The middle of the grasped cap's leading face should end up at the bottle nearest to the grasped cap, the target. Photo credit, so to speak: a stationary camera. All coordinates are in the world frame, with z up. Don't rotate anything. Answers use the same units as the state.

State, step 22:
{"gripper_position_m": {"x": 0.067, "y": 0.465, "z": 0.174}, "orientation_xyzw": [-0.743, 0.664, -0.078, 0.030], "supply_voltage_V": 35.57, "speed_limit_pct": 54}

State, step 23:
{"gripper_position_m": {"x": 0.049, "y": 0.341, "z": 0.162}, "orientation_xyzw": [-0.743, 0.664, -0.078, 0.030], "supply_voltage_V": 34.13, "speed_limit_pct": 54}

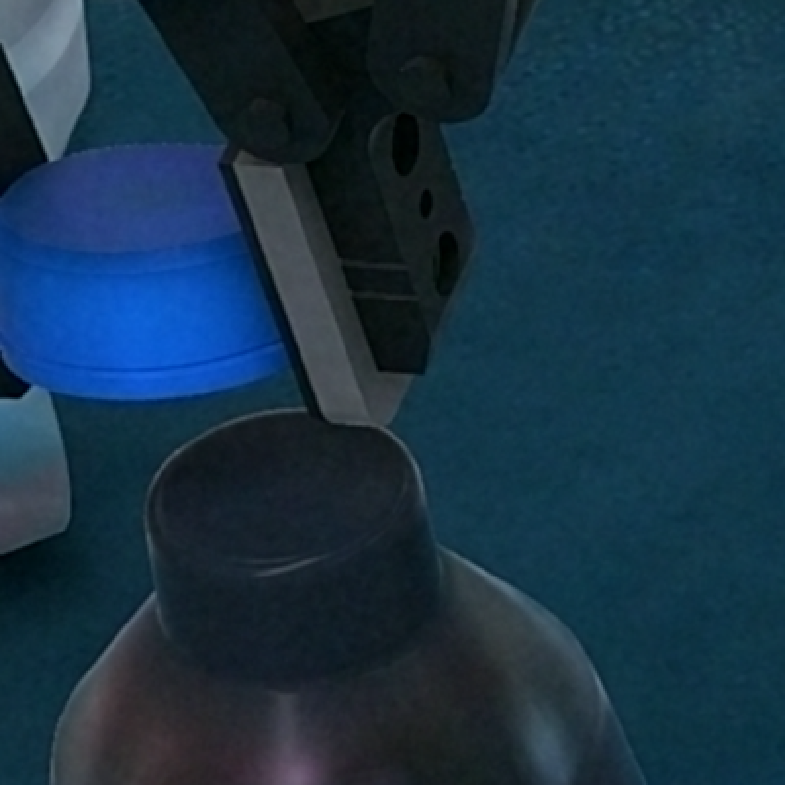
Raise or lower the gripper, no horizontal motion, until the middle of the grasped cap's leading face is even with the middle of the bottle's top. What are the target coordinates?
{"x": 0.049, "y": 0.341, "z": 0.147}
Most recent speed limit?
54%
